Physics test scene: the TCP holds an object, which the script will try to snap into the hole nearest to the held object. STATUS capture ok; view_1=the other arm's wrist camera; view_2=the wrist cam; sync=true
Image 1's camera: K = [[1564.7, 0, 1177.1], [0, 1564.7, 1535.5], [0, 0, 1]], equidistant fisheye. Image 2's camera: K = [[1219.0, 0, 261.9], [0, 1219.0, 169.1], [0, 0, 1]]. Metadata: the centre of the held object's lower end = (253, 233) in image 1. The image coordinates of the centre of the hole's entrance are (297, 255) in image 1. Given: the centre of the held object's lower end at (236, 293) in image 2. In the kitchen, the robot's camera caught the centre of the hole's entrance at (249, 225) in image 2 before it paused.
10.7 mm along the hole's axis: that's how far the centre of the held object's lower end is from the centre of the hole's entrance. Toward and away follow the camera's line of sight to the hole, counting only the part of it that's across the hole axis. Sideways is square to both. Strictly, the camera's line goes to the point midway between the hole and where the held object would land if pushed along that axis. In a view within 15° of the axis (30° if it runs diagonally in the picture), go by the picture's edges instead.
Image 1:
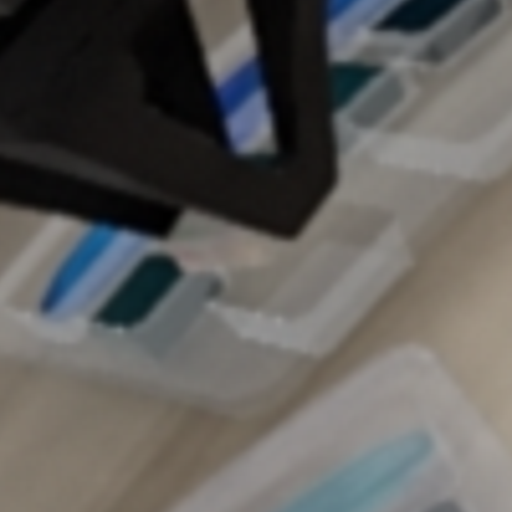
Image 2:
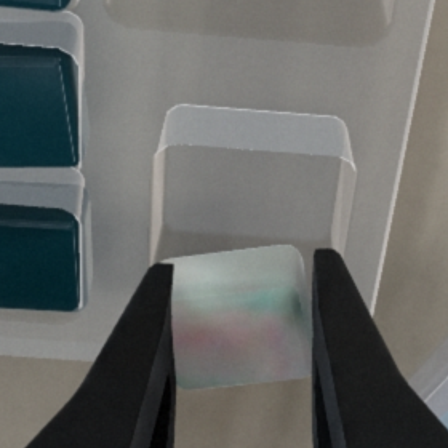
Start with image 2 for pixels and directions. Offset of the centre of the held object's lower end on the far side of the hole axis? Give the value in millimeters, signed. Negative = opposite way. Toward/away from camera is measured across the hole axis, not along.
3.7

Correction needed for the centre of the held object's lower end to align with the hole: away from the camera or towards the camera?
Towards

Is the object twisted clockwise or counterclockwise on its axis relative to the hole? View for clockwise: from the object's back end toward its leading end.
Counterclockwise

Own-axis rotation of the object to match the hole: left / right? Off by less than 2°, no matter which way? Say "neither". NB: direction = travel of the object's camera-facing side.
Right

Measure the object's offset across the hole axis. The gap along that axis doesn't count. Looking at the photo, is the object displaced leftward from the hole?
Yes

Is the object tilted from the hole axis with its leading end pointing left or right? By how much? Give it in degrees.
0°
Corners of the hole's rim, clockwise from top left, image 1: (297, 194), (401, 213), (299, 323), (198, 300)
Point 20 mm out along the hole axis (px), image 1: (250, 186)
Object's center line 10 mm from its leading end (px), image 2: (235, 344)
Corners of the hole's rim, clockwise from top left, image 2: (153, 144), (360, 160), (336, 300), (147, 286)
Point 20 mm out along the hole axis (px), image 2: (246, 321)
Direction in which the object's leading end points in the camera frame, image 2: [0.01, -0.61, 0.79]
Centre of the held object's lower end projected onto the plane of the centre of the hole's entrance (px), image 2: (238, 244)
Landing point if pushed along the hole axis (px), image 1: (279, 269)
